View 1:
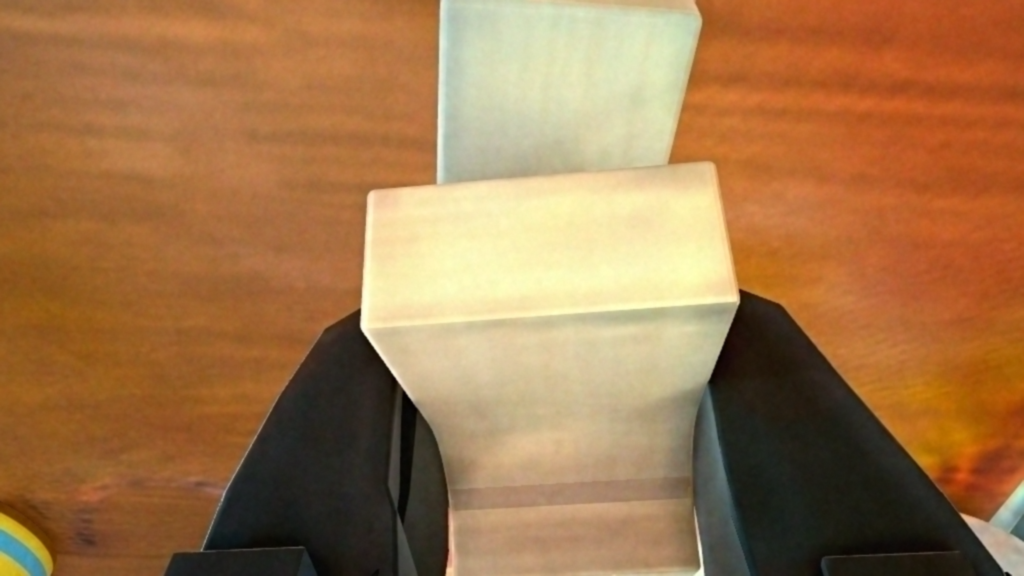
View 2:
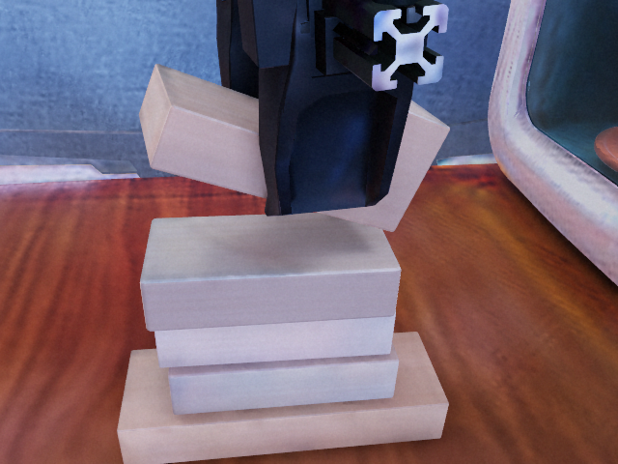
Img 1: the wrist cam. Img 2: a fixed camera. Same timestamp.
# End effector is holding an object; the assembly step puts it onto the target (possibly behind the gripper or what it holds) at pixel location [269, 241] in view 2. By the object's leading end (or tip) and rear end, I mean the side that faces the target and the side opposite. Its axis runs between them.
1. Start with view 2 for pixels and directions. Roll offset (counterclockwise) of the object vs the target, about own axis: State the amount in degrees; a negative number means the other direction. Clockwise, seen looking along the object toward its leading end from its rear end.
+11
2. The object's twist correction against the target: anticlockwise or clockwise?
The twist correction is clockwise.
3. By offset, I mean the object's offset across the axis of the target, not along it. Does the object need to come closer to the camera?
Yes.
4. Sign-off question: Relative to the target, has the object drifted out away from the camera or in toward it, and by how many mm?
Out away from the camera, 0.8 mm
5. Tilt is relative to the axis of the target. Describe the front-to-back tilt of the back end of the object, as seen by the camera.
Leaning away from the camera
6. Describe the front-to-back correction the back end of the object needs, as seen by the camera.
Leaning toward the camera
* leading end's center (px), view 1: [555, 314]
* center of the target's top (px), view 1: [544, 226]
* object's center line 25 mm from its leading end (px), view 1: [569, 532]
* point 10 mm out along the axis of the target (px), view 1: [546, 273]
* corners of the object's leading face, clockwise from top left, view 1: [365, 186], [716, 156], [662, 387], [469, 399]
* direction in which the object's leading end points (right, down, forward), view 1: [-0.03, -0.90, 0.44]
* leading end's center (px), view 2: [268, 175]
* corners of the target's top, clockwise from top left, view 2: [150, 215], [375, 207], [404, 270], [137, 283]
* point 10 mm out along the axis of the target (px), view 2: [269, 206]
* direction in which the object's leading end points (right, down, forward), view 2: [-0.40, 0.84, 0.37]
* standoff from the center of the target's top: 1.80 cm
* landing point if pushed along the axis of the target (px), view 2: [268, 239]
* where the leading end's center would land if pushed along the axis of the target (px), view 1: [550, 225]
